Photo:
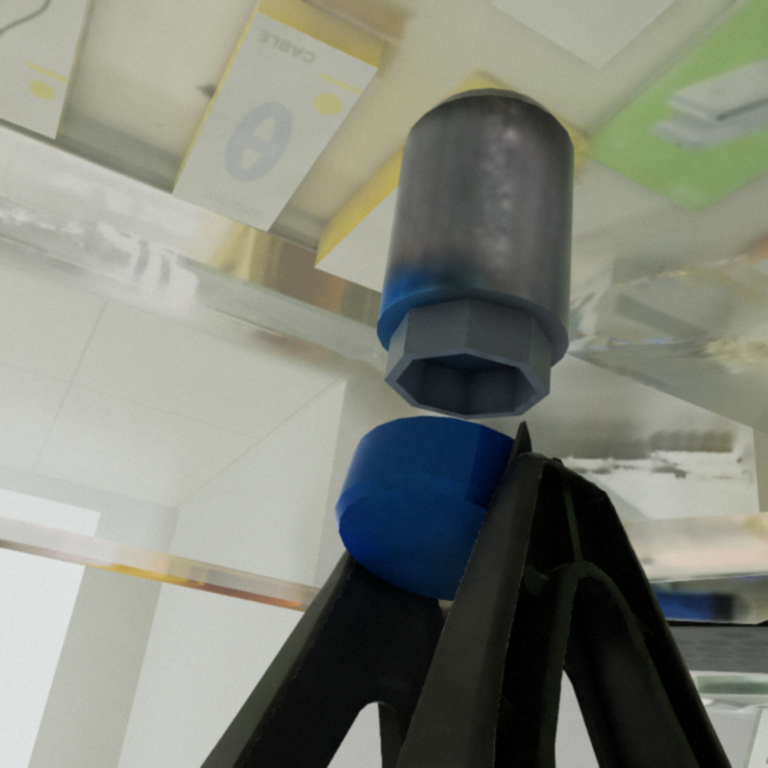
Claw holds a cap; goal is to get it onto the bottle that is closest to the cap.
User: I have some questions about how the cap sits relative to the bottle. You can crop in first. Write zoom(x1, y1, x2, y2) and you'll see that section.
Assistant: zoom(270, 290, 650, 670)
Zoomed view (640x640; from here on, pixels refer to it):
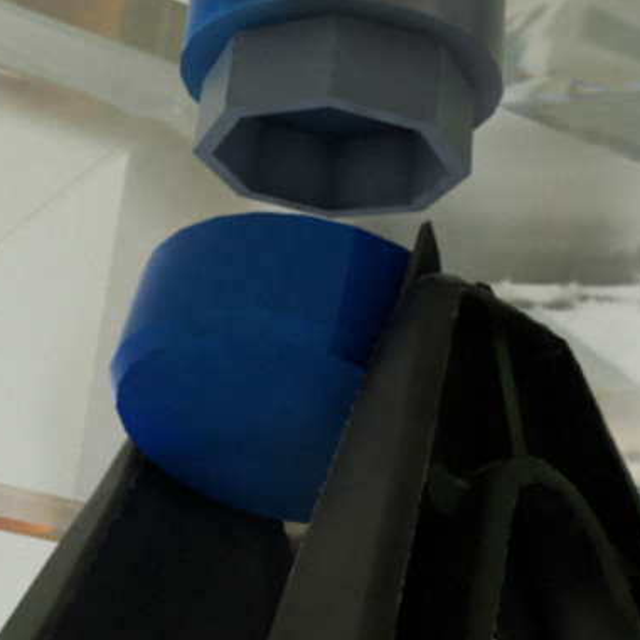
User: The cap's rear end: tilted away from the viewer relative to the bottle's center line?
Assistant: No
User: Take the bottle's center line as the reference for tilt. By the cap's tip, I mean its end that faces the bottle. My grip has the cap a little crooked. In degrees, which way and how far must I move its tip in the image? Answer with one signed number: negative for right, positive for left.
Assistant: 6°
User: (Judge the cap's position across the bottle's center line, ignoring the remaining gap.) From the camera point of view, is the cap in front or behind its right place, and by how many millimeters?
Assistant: Behind, 4.9 mm
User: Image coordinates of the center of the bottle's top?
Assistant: (328, 164)
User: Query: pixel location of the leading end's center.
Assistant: (305, 326)
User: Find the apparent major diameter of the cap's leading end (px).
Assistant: 351 px
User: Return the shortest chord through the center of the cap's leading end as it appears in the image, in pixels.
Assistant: 199 px
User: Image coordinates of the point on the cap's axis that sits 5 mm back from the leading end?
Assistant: (293, 381)
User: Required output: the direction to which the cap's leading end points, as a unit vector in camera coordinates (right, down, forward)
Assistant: [0.24, -0.72, 0.64]
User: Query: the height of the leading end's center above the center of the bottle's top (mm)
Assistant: 11.2 mm
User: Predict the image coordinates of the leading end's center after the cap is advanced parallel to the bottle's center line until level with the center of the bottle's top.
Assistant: (318, 190)
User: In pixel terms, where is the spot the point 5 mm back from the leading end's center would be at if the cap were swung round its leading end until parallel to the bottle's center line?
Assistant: (299, 390)
